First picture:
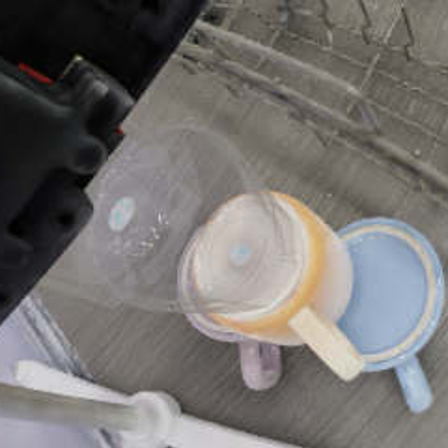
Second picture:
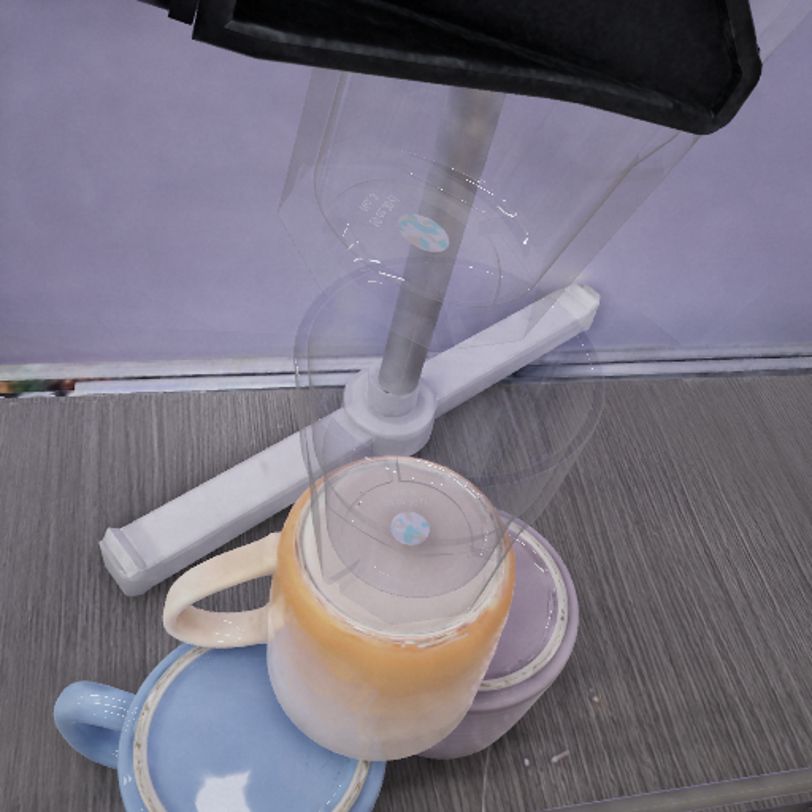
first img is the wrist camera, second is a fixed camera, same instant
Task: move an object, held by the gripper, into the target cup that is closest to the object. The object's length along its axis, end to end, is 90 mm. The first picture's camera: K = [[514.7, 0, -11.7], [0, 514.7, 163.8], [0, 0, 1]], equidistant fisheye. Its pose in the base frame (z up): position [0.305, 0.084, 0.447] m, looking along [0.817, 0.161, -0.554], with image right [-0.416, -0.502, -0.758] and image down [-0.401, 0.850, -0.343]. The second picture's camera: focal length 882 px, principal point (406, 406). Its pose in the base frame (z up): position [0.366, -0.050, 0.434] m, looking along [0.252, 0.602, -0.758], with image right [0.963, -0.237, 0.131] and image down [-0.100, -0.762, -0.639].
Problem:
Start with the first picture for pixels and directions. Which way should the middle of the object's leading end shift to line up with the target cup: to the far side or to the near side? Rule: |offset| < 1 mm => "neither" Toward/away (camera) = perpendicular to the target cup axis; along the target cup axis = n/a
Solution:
Far side

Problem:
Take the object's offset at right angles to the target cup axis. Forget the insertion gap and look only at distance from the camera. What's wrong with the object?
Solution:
Too close to the camera.

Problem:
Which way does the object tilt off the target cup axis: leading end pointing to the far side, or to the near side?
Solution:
Near side

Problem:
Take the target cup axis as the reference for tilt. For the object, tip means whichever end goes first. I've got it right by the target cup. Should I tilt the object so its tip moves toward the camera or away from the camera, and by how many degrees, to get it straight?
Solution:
Tip away from the camera, 15°

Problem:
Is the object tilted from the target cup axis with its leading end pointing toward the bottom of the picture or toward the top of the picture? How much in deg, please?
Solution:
Down, 3 deg

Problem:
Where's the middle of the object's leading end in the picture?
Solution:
(132, 220)

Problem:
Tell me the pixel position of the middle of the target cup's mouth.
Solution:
(163, 213)

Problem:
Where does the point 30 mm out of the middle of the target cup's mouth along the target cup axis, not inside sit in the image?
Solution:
(123, 191)

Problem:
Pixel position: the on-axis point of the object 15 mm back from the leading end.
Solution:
(102, 203)

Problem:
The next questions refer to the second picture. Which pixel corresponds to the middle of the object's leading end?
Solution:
(413, 251)

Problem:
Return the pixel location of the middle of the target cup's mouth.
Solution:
(451, 358)

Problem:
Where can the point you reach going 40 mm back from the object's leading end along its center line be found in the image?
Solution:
(489, 106)

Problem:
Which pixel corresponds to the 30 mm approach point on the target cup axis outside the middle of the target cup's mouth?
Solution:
(472, 273)

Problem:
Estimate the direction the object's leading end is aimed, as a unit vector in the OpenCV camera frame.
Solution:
[-0.38, 0.63, 0.67]

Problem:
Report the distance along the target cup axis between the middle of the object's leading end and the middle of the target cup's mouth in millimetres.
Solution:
32.6 mm

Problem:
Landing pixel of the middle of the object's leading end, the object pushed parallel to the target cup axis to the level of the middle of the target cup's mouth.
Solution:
(396, 346)

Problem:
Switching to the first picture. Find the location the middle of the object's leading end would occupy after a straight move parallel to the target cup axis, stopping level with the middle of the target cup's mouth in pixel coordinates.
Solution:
(176, 241)
